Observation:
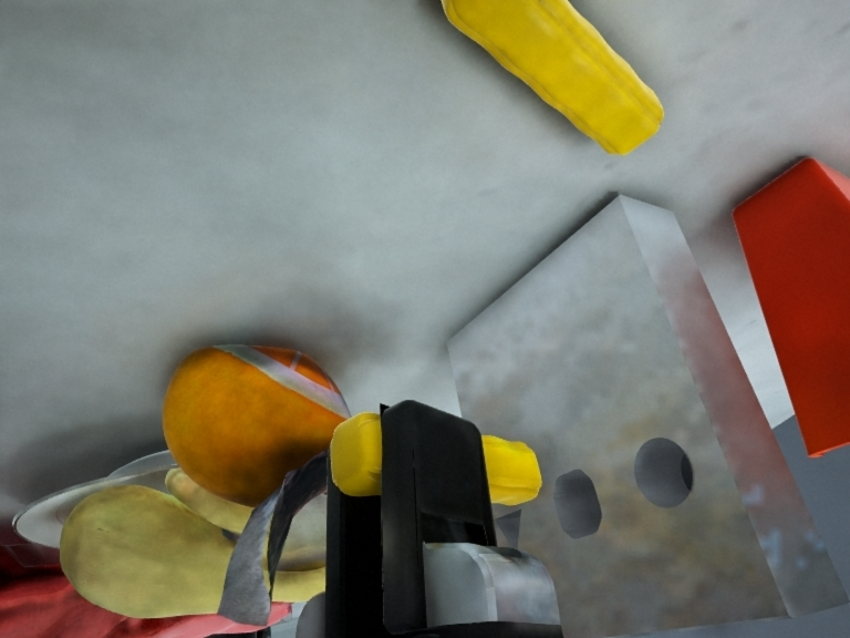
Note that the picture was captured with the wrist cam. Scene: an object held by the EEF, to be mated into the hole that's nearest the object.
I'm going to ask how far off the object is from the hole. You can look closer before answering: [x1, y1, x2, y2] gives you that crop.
[400, 380, 650, 630]
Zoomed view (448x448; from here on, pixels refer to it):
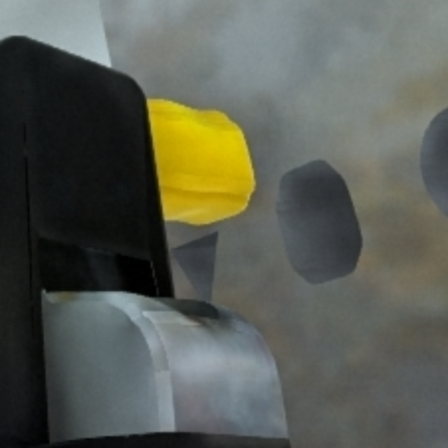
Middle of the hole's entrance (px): (316, 221)
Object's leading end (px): (218, 168)
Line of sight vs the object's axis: 35.0°
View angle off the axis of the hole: 44.6°
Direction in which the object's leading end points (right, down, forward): [0.69, 0.26, 0.68]
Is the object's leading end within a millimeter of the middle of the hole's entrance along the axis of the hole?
No
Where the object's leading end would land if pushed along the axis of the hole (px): (313, 166)
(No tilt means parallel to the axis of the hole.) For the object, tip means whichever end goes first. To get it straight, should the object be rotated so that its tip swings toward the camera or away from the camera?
Toward the camera
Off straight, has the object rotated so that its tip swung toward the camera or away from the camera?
Away from the camera
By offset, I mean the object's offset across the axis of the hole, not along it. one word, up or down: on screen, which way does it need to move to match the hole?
down
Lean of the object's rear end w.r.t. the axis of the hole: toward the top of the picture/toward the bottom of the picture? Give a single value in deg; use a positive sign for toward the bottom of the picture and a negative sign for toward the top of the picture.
-4.7
